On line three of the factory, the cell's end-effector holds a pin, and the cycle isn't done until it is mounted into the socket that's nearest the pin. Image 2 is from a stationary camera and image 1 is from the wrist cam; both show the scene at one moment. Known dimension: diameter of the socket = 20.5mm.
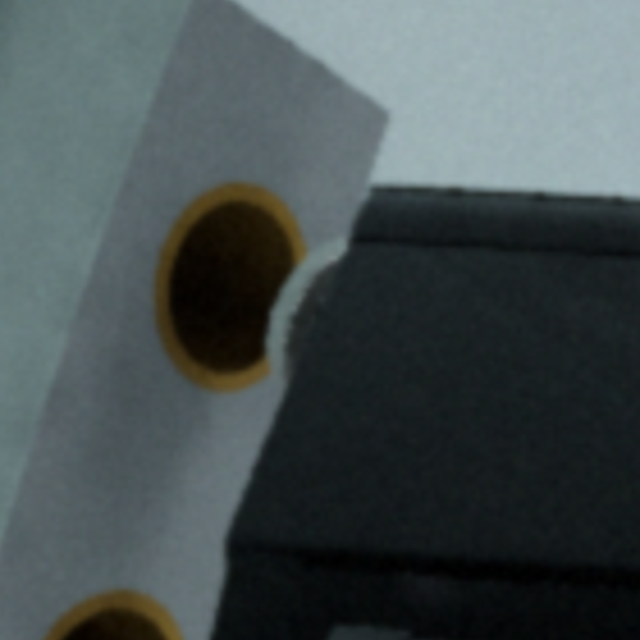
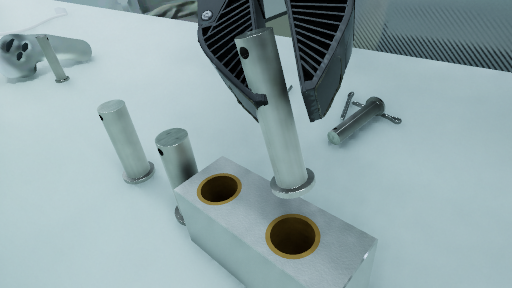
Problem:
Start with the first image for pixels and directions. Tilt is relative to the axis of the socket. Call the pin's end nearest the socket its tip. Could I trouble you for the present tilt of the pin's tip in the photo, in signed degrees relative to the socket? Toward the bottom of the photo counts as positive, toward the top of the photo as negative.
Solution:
-13°

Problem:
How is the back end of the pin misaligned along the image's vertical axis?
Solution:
Tilted down

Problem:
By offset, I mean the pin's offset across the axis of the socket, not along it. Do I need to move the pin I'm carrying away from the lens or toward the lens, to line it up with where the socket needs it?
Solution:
I need to move it away from the lens.

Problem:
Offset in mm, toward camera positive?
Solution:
7.2 mm

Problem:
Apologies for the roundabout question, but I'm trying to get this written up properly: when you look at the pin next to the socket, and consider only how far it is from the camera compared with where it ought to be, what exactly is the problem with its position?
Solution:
It's too close to the camera

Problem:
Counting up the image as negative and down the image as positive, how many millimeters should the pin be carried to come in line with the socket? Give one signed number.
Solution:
-2.0 mm
